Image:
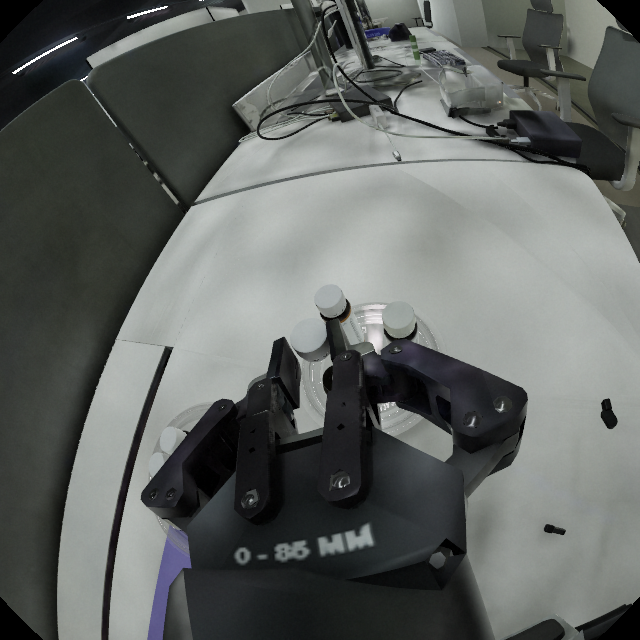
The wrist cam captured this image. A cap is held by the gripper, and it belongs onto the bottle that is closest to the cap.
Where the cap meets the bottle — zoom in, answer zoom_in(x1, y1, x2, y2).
zoom_in(290, 320, 400, 430)
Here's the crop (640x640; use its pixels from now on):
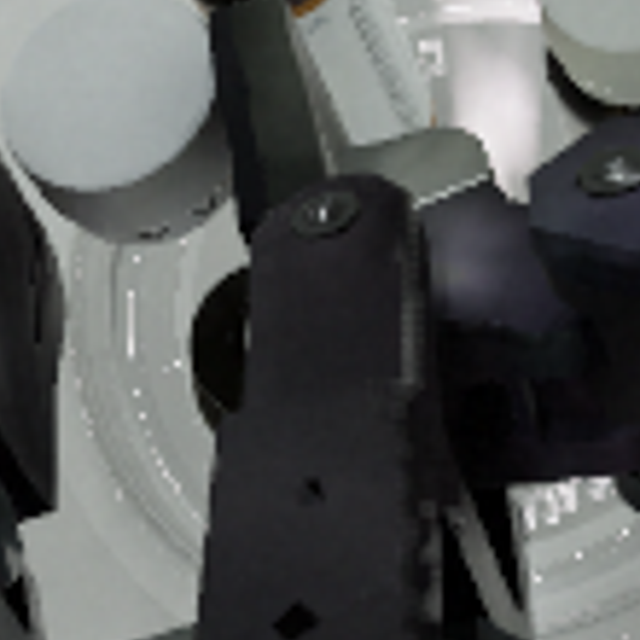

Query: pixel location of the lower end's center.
(151, 149)

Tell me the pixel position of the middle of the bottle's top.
(267, 335)

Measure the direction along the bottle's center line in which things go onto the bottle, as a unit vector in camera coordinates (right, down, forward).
[0.32, 0.50, 0.80]

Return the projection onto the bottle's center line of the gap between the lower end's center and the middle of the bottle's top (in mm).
29 mm

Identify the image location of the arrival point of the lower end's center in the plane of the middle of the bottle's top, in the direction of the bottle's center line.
(237, 260)

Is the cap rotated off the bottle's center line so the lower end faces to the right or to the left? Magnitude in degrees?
left, 2 degrees

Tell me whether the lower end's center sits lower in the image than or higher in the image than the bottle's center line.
higher

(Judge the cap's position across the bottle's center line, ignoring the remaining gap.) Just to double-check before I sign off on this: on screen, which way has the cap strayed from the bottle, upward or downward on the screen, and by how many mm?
Upward, 9 mm
